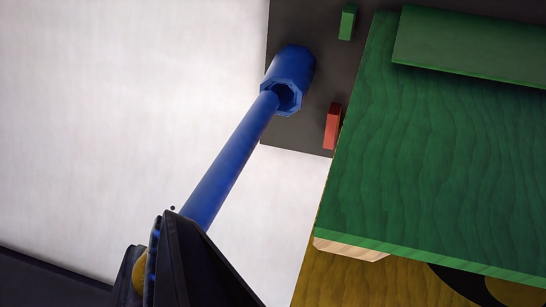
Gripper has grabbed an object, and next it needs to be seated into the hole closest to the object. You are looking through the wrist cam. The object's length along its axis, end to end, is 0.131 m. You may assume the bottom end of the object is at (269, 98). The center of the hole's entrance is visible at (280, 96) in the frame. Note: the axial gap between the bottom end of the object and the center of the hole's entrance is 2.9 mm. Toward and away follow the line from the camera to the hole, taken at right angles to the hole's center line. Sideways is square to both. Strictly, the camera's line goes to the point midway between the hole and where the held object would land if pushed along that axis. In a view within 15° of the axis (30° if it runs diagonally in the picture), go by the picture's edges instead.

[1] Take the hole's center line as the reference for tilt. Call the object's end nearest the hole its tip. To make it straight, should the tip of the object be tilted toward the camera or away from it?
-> The tip should be tilted 11.0° toward the camera.

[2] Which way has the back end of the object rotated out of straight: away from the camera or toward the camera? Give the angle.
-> Toward the camera, 11.0°

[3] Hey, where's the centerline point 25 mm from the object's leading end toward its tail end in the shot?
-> (255, 121)

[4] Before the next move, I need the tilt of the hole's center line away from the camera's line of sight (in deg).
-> 33.2

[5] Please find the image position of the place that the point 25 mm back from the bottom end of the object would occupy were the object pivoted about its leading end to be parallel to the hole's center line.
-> (253, 132)

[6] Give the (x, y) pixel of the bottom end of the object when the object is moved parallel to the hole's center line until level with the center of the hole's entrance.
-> (271, 95)

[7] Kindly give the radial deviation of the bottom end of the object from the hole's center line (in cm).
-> 0.38
